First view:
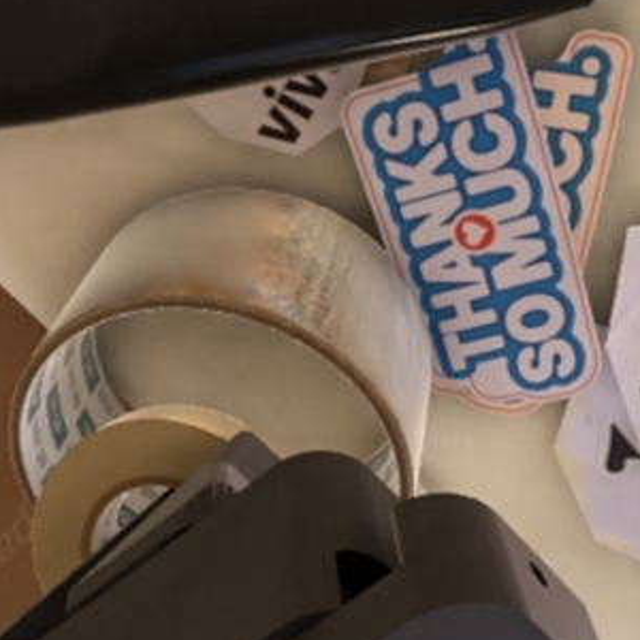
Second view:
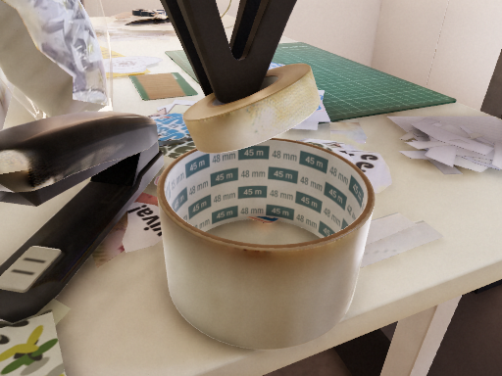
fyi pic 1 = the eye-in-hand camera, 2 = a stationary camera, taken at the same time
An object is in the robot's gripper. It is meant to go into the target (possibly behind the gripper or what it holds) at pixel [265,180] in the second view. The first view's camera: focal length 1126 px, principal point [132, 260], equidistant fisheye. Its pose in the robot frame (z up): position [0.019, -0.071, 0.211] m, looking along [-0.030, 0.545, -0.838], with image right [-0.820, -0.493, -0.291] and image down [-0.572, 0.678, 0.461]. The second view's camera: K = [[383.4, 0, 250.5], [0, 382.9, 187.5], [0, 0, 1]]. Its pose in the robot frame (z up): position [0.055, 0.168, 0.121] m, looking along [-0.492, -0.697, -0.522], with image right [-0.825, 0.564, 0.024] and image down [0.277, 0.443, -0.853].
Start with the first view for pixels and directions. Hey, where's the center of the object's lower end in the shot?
[182, 535]

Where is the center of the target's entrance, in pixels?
[203, 478]

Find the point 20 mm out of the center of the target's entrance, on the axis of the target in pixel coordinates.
[176, 546]

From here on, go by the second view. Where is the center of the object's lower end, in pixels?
[257, 122]

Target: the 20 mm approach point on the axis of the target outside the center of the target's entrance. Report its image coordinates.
[268, 131]

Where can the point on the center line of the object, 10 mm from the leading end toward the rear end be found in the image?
[246, 96]

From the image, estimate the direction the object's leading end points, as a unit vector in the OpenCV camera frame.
[0.36, 0.84, 0.41]

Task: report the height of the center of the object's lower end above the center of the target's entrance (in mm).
21.9 mm

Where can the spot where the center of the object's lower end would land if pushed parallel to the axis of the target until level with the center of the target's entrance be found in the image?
[255, 175]

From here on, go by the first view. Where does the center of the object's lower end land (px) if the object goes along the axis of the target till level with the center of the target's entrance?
[212, 460]

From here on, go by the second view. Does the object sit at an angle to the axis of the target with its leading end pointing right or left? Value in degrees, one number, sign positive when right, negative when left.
+23

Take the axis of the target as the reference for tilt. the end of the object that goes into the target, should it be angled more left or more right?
left

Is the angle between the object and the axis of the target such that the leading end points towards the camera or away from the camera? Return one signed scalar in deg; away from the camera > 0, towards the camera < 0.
-5

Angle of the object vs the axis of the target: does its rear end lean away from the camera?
yes

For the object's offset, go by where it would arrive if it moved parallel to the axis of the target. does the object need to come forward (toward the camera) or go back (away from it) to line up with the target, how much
forward, 3.3 mm

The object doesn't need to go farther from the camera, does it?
No, it doesn't.
